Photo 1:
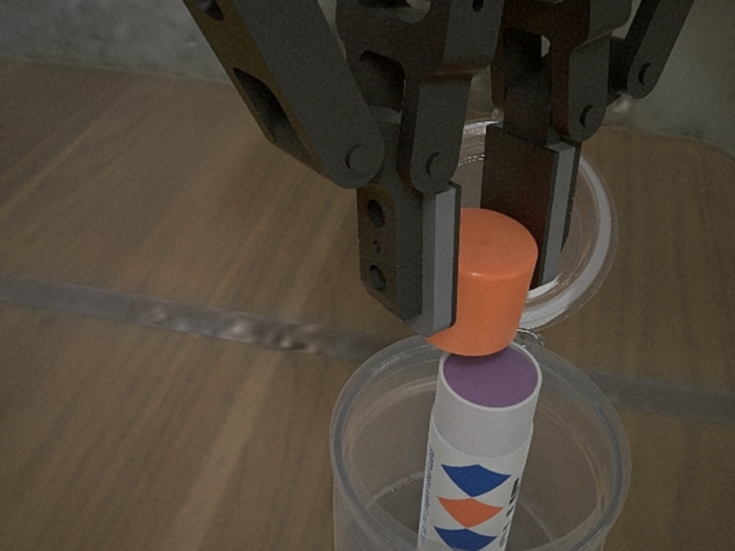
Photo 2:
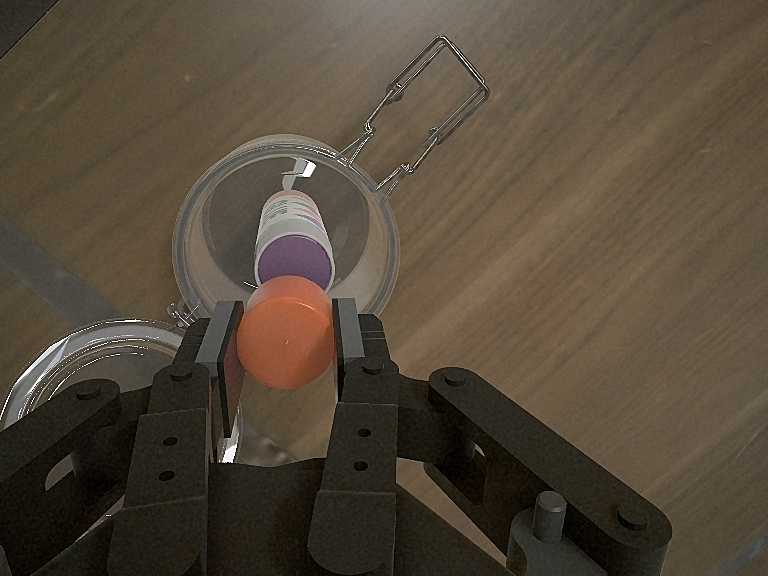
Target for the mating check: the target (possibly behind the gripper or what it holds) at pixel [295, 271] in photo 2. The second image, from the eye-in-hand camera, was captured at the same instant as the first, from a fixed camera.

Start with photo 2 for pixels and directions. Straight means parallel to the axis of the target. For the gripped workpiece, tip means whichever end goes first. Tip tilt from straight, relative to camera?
2° away from the camera.

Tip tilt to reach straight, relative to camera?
2° toward the camera.

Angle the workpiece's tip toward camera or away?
toward

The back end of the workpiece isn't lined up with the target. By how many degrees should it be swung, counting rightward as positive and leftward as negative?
+3°

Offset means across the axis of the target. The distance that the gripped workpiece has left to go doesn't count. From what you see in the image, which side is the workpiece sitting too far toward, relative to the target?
The left

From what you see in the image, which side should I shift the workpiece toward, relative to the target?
The right

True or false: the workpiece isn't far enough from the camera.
False

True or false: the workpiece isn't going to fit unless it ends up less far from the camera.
True
